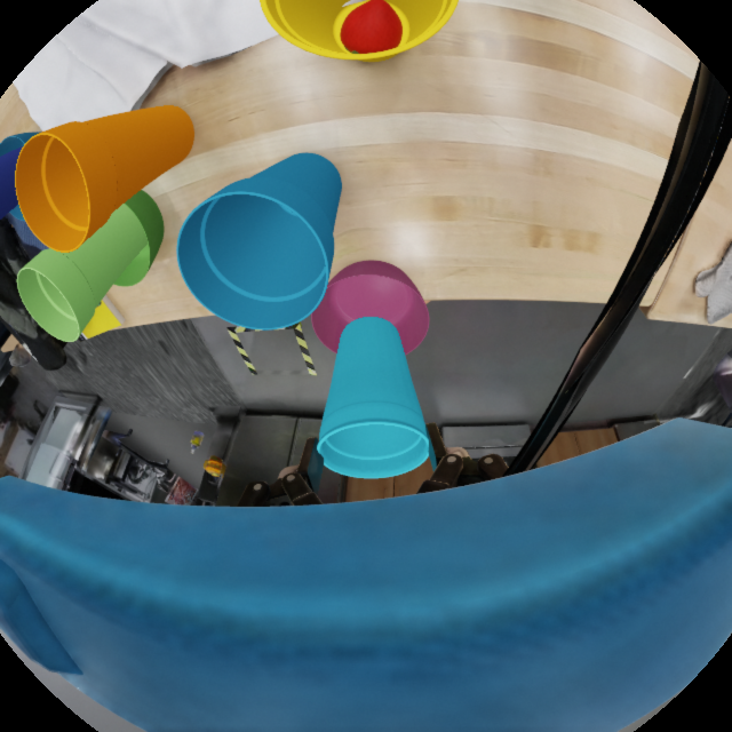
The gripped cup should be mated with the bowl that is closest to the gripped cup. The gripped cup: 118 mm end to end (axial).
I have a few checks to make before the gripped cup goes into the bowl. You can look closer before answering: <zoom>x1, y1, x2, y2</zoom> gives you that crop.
<zoom>230, 120, 580, 470</zoom>
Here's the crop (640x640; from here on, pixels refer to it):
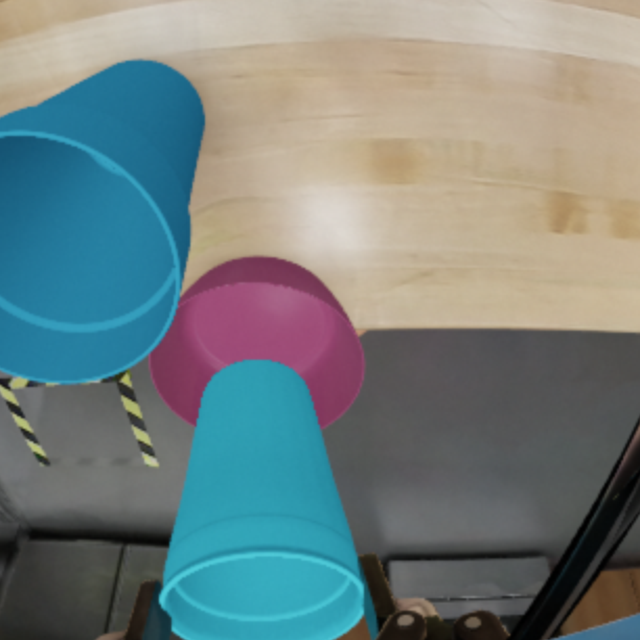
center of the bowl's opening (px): (256, 372)
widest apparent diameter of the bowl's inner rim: 211 px
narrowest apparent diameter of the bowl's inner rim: 158 px
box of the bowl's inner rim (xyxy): [151, 283, 362, 442]
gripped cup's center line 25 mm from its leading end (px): (257, 434)
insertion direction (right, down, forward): [0.06, -0.76, 0.65]
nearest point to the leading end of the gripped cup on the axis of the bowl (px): (252, 416)
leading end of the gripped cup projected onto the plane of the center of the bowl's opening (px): (259, 356)
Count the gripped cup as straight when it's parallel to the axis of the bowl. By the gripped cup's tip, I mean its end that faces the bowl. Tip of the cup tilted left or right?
Left
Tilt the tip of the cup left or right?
Right
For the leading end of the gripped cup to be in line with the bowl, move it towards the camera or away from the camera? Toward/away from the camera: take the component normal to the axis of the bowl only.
away
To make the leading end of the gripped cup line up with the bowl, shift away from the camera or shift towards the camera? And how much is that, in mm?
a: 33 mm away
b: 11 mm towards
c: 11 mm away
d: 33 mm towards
c
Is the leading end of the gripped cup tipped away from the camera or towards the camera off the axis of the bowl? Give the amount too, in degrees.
5 deg away
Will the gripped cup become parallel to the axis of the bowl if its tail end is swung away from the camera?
yes
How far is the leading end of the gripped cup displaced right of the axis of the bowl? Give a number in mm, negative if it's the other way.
1
